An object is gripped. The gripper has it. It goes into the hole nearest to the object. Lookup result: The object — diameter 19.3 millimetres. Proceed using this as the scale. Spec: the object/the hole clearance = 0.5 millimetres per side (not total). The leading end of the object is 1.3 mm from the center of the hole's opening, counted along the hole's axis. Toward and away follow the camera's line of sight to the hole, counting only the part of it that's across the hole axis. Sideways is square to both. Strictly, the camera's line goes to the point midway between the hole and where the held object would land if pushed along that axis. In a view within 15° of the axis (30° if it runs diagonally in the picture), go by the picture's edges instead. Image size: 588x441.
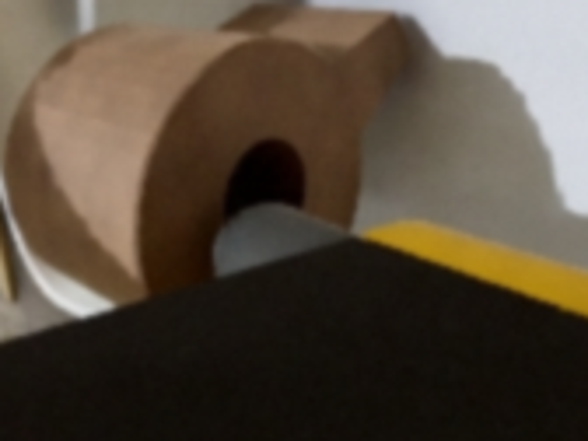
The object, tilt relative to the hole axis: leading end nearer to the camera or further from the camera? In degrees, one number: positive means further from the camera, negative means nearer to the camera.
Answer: 12
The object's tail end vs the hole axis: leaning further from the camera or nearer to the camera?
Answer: nearer
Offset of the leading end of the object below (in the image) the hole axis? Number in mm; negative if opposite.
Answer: 9
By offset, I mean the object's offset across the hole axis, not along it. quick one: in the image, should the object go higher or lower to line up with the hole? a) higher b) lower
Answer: a
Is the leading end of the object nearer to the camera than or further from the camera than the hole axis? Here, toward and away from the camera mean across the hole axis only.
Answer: nearer
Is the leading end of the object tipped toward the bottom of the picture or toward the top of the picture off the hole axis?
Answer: up
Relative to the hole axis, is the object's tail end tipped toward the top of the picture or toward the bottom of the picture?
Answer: down
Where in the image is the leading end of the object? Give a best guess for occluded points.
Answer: (244, 243)
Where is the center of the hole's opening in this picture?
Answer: (267, 196)
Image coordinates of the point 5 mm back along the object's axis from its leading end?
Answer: (259, 253)
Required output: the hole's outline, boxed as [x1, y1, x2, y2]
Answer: [224, 138, 305, 253]
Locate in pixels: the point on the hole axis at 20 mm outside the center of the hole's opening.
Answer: (360, 225)
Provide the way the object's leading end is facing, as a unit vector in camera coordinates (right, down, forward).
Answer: [-0.52, -0.12, 0.84]
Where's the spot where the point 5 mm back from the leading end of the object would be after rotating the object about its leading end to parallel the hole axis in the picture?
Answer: (265, 251)
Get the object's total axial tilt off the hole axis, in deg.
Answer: 13°
